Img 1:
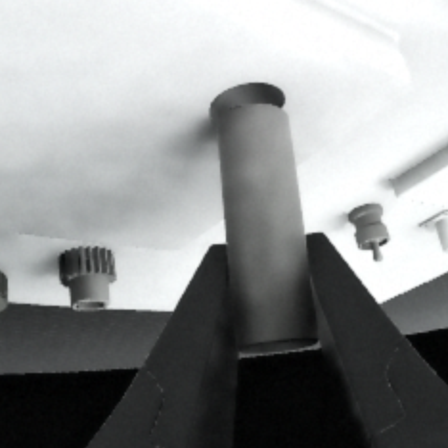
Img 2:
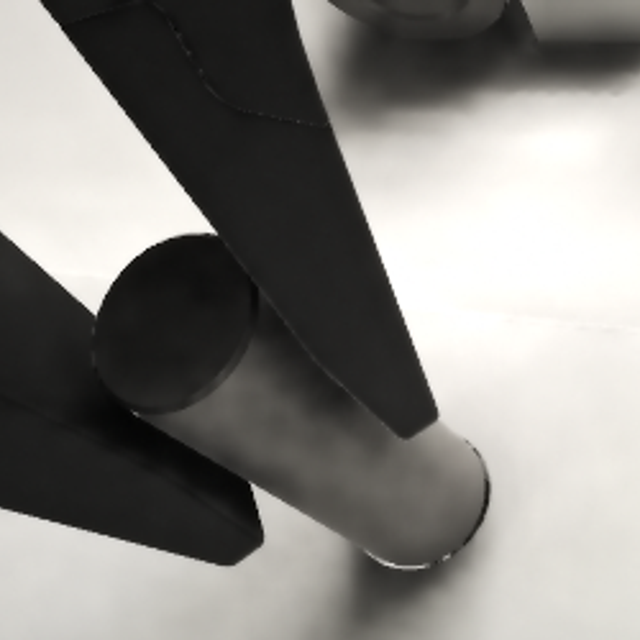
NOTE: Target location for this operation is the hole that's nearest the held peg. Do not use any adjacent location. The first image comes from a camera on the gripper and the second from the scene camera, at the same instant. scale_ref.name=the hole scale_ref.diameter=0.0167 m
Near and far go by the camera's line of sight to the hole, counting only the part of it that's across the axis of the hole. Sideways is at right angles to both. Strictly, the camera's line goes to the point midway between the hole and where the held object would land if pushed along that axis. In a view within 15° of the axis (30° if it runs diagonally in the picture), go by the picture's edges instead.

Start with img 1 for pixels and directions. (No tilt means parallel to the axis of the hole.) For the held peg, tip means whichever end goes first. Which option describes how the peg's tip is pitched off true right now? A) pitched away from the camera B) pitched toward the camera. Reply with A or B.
B
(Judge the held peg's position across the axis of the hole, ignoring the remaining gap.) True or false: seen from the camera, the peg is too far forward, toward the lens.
False
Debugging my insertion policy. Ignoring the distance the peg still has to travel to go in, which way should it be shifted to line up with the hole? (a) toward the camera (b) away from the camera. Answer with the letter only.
a
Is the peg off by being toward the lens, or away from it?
Away from the lens, 1.7 mm.
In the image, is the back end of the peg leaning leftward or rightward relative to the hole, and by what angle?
Leftward, 6°
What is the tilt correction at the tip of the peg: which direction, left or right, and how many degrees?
Left, 6°
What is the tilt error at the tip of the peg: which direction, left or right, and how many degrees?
Right, 6°
